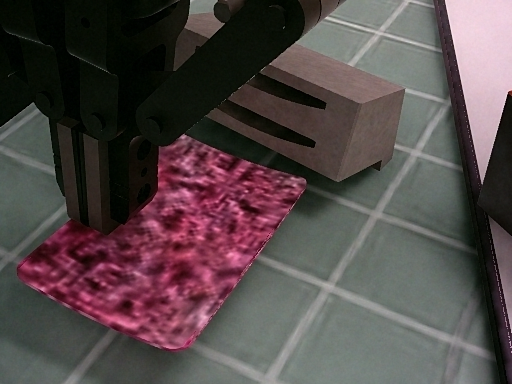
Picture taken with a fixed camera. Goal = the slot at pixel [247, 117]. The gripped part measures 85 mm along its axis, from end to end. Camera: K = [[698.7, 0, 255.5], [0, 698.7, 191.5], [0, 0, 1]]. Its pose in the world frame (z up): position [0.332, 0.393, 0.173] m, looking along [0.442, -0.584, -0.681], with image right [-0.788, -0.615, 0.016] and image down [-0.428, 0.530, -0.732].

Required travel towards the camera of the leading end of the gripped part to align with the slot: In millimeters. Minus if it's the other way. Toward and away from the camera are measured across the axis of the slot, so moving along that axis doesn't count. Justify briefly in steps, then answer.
Leading end at (238, 156), slot at (247, 117)
Gap along the axis ≈ 6.0 mm
Pushed straight in, it lands at (248, 152)
Its miss has a component of 10.9 px away from the camera
Scale that way ≈ 2.2 px/mm
Offset = 10.9 / 2.2 = 5.0 mm
Answer: 5.0

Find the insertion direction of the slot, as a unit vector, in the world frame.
[0.00, -0.95, -0.33]

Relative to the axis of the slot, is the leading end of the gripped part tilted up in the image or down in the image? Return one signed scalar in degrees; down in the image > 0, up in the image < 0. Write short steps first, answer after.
Leading end at (238, 156)
50 mm back along its center line: (163, 238)
If it were straight, that would be at (139, 193)
The difference has a component of 50.1 px down in the image
At about 3.32 px/mm, that's 50.1 / 3.32 = 15.1 mm
Its back end leans asin(15.1 / 50) = 18° that way, so its leading end points up in the image
Answer: -18

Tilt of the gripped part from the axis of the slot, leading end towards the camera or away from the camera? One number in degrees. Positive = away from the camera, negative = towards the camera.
1

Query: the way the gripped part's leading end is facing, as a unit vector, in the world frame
[0.20, -0.97, -0.10]

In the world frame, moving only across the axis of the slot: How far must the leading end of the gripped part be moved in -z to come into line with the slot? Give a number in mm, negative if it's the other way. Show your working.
Move down in the image ≈ -12.1 mm, along [-0.62, 0.26, -0.74]
Move away from the camera ≈ -4.9 mm, along [0.78, 0.20, -0.59]
z: -12.1 × -0.74 + -4.9 × -0.59 = 11.8 mm
Answer: -11.8
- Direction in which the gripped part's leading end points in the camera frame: [0.44, -0.53, 0.73]
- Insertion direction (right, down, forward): [0.58, -0.26, 0.77]
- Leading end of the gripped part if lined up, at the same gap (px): (237, 120)
